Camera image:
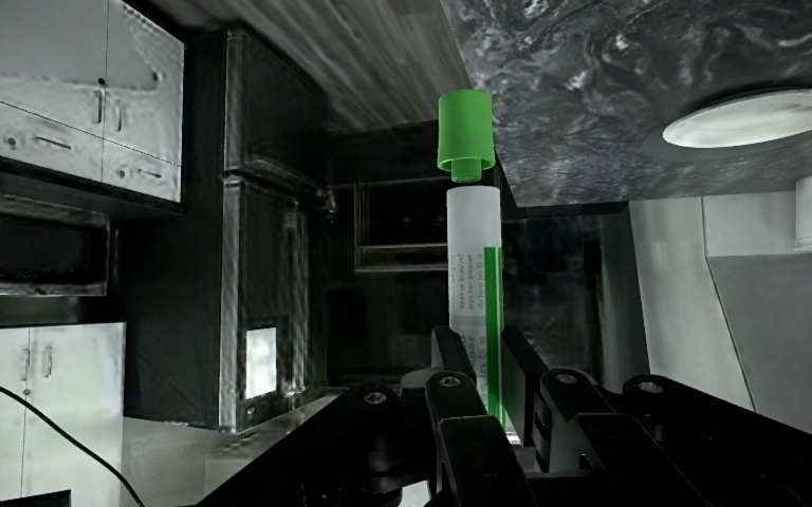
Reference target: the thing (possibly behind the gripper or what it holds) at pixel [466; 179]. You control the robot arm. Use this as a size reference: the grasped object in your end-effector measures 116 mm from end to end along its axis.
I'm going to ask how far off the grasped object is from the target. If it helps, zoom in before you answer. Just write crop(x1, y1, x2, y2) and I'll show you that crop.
crop(420, 150, 540, 270)
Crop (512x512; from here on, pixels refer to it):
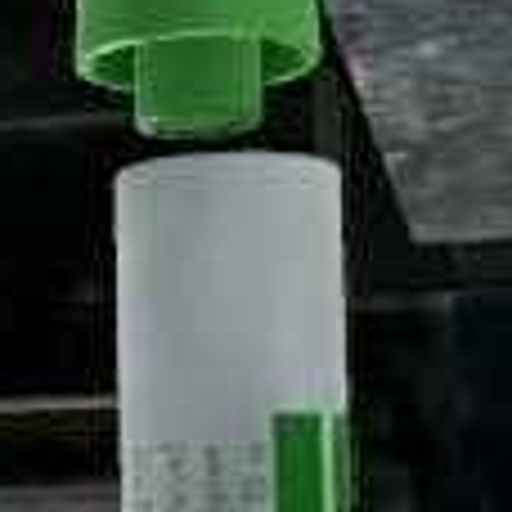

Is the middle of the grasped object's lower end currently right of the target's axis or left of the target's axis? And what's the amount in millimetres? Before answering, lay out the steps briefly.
Leading end at (226, 167), target at (198, 126)
Gap along the axis ≈ 3.3 mm
Pushed straight on, it lands at (225, 125)
Its miss has a component of 27.0 px right
Scale that way ≈ 13.23 px/mm
Offset = 27.0 / 13.23 = 2.0 mm
Answer: 2.0 mm right

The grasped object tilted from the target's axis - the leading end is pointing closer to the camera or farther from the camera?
Closer
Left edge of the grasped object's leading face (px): (114, 172)
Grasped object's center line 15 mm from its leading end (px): (231, 364)
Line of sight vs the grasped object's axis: 81°
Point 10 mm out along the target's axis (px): (201, 256)
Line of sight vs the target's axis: 77°
